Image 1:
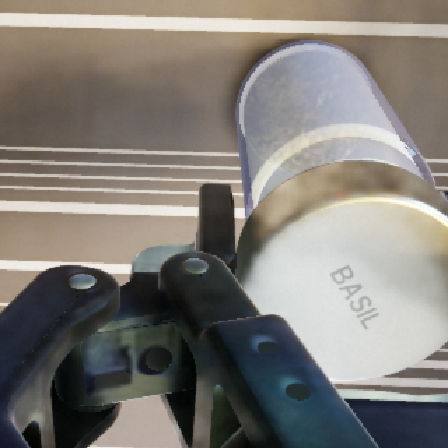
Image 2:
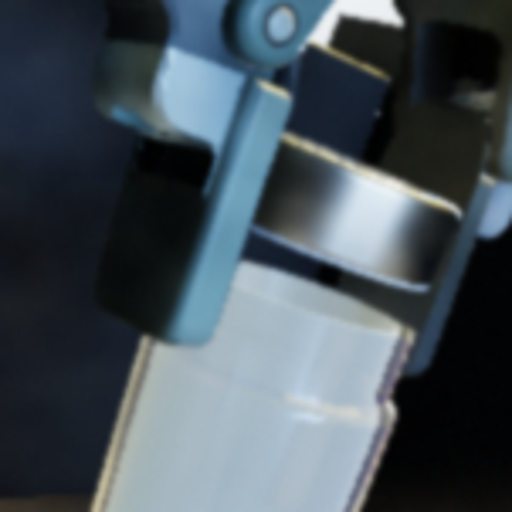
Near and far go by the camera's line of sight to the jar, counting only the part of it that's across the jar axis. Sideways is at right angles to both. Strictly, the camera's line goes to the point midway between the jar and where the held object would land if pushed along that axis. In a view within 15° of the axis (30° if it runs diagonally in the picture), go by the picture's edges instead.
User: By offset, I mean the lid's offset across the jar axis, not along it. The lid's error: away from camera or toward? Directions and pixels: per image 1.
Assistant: Toward the camera.

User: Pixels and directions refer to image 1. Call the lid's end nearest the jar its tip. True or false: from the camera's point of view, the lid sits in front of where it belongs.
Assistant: True

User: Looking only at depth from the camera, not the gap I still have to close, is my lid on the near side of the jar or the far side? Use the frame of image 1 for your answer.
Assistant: It's on the near side.

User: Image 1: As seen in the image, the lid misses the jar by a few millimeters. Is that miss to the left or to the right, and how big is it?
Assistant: To the left, 1.9 mm

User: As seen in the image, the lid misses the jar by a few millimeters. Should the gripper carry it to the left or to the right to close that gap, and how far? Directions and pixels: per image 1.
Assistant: To the right, 1.9 mm

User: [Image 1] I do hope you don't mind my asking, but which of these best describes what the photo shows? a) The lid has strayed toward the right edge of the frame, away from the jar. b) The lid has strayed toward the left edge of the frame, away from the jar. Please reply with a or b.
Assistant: b

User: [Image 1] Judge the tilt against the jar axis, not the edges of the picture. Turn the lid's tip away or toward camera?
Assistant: away

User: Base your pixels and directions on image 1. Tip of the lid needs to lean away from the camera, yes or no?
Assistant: Yes
